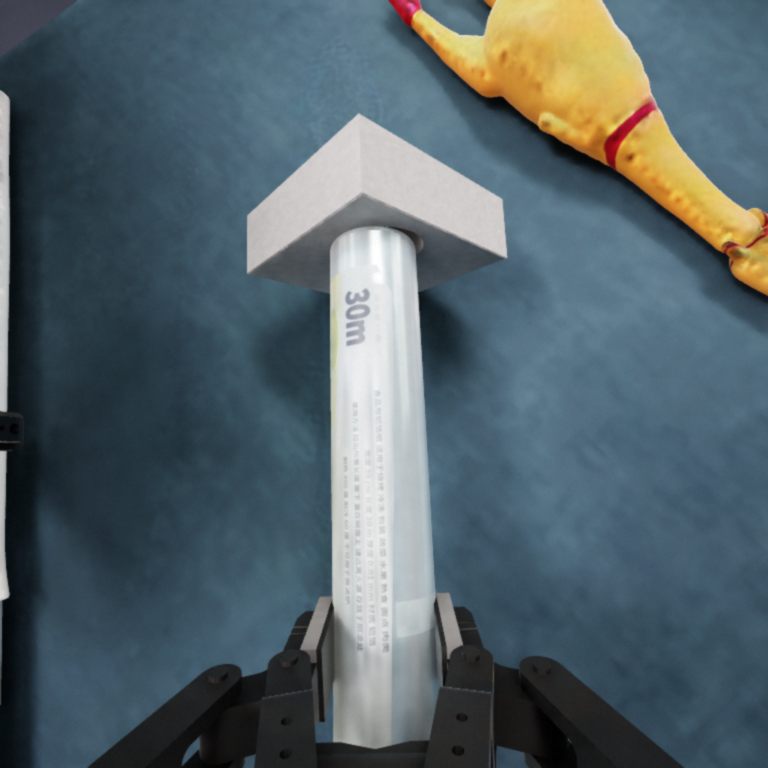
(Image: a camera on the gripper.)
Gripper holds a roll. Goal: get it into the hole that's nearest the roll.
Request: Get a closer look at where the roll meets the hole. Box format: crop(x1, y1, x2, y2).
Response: crop(90, 140, 550, 600)
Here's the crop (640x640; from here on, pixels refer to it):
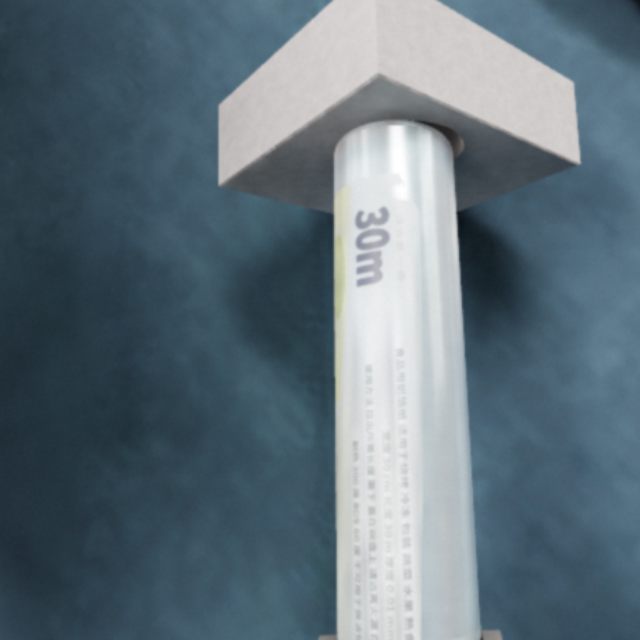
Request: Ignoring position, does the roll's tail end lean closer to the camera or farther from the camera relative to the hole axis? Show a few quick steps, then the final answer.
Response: If it were straight, the roll would be seen about 65° from end-on
It's seen about 60° from end-on
Its tail end leans 65 - 60 = 5° closer to the camera, so its leading end points farther from the camera
Answer: closer
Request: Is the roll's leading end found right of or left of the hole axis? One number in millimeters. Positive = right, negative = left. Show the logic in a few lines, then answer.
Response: Leading end at [393, 149], hole at [404, 149]
Gap along the axis ≈ 1.7 mm
Pushed straight in, it lands at [393, 145]
Its miss has a component of 10.8 px left
Scale that way ≈ 3.08 px/mm
Offset = 10.8 / 3.08 = 3.5 mm
Answer: -3.5
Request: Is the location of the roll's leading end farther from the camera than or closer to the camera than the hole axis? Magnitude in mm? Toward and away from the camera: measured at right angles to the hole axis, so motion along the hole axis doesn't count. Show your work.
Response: Leading end at [393, 149], hole at [404, 149]
Gap along the axis ≈ 1.7 mm
Pushed straight in, it lands at [393, 145]
Its miss has a component of 4.9 px closer to the camera
Scale that way ≈ 1.38 px/mm
Offset = 4.9 / 1.38 = 3.6 mm
Answer: 3.6 mm closer
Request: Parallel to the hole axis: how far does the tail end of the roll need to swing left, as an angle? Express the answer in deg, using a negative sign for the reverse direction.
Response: 0
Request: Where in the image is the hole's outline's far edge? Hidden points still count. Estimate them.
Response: [404, 173]
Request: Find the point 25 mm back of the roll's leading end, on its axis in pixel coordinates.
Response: [395, 222]
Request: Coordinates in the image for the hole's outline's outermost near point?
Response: [403, 120]
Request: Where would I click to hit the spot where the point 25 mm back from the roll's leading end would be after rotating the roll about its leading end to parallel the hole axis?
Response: [396, 224]
